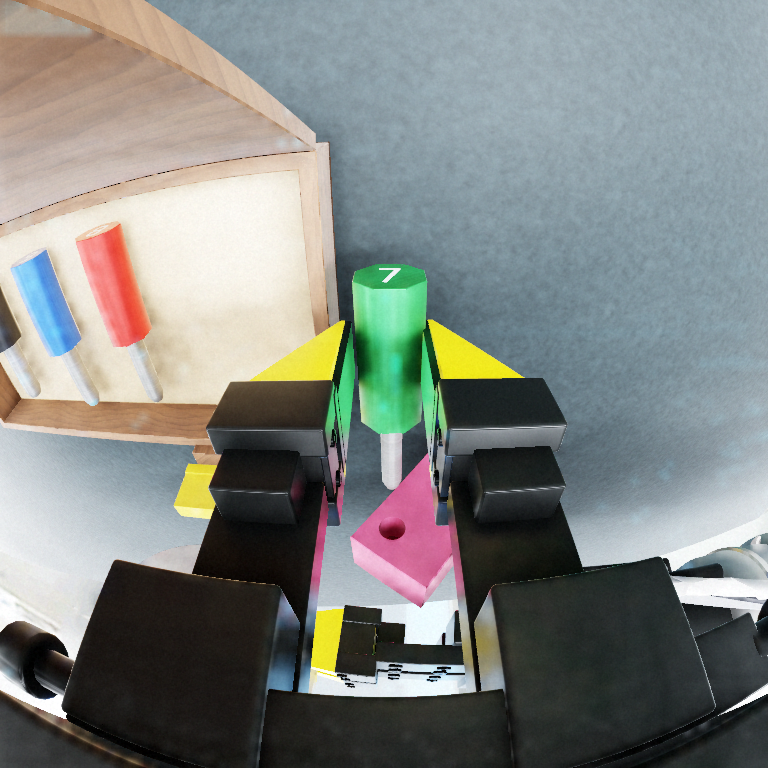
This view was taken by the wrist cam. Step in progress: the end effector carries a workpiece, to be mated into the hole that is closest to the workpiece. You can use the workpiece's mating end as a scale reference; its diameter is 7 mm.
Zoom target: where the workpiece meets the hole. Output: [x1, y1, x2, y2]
[280, 420, 430, 570]
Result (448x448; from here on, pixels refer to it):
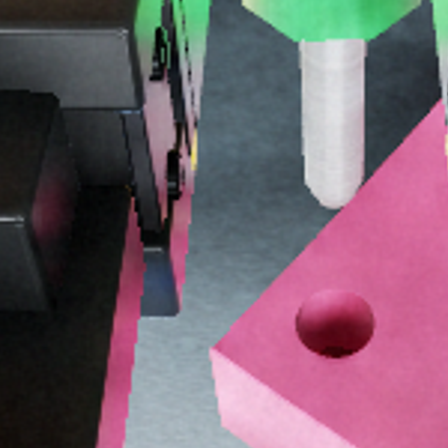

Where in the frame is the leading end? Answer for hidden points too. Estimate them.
(333, 196)

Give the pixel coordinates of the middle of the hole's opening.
(335, 323)

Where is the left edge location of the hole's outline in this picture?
(294, 322)

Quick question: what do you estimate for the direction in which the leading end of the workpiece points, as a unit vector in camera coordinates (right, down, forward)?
[0.02, 0.81, 0.59]

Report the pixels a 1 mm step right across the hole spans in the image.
7.7

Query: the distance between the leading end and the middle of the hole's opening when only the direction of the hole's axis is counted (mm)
17 mm

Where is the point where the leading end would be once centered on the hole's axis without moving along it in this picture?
(336, 256)

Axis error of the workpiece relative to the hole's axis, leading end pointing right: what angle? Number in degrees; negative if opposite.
1

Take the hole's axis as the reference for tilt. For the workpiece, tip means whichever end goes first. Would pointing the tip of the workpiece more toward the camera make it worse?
Yes

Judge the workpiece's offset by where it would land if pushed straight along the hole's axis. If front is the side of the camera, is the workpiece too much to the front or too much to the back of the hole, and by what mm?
Too much to the back, 9 mm.
